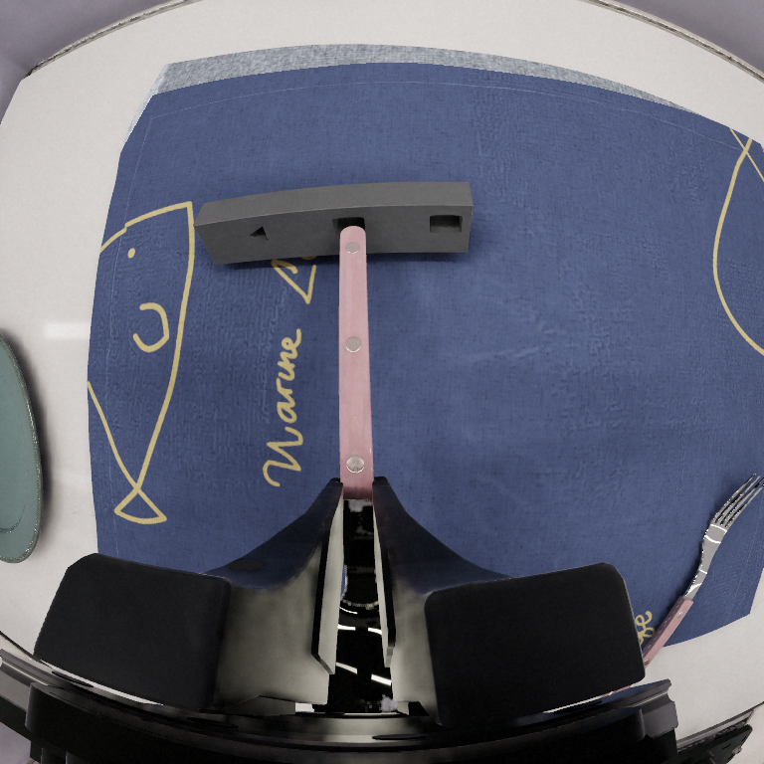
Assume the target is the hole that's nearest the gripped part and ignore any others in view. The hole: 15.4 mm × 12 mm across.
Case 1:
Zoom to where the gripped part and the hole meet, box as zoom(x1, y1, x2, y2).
zoom(280, 180, 400, 300)
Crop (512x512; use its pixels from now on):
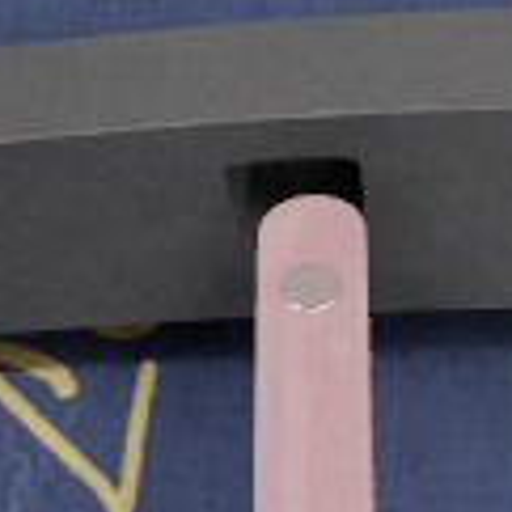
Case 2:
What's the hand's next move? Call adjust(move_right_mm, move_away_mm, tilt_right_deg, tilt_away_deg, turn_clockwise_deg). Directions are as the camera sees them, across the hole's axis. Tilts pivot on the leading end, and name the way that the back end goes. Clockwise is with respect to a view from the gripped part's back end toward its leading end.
adjust(-2.1, 6.4, -6, -7, -6)
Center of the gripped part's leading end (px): (313, 214)
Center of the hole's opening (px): (296, 197)
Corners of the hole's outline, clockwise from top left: (221, 163), (357, 155), (369, 232), (239, 238)
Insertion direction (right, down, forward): [0.04, -0.90, 0.43]
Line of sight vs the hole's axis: 42°
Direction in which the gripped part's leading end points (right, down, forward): [-0.04, -0.95, 0.31]
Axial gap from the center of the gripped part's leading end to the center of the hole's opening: 9.4 mm
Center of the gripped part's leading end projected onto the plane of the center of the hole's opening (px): (320, 158)
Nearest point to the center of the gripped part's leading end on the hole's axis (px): (288, 253)
